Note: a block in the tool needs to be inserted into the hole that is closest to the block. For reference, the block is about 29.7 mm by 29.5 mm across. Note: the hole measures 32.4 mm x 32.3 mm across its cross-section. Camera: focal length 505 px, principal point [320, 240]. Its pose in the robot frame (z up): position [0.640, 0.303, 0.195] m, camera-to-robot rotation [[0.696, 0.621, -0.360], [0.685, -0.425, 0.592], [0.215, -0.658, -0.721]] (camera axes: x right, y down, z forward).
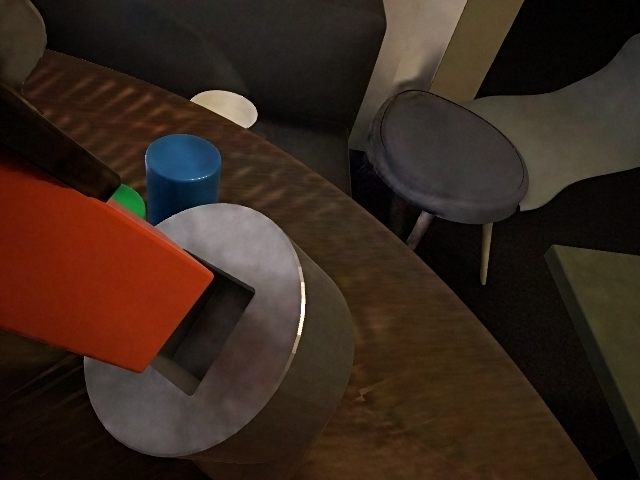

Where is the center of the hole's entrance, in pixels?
[185, 316]

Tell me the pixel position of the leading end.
[151, 297]

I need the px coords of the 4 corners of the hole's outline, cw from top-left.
[181, 247], [257, 290], [191, 398], [119, 340]

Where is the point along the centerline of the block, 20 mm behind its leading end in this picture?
[90, 266]

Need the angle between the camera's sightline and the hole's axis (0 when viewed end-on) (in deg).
40

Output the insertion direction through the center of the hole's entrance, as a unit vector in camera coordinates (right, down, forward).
[0.37, 0.41, 0.83]

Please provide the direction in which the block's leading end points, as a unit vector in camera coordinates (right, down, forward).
[0.43, 0.44, 0.78]

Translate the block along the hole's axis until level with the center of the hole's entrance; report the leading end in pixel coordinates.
[181, 312]

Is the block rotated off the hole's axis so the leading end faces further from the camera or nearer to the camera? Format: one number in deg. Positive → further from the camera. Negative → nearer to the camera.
-5

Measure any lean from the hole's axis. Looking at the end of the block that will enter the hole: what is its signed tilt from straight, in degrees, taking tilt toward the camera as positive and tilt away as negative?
5°

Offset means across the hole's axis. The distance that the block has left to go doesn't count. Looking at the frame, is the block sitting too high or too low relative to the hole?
Too high

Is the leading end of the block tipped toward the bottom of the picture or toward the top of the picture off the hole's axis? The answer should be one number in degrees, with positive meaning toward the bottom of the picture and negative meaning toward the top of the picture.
1

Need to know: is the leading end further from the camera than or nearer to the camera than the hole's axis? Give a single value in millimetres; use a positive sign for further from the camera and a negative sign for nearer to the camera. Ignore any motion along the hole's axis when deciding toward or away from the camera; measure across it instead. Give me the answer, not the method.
2

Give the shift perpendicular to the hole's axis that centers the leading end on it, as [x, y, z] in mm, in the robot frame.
[2.1, -0.2, 0.4]

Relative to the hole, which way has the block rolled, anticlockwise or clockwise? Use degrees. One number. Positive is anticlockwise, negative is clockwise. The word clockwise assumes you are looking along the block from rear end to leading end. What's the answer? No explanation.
-6

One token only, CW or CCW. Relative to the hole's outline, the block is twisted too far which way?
CW

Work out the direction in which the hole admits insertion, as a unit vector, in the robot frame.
[0.22, 0.57, -0.79]
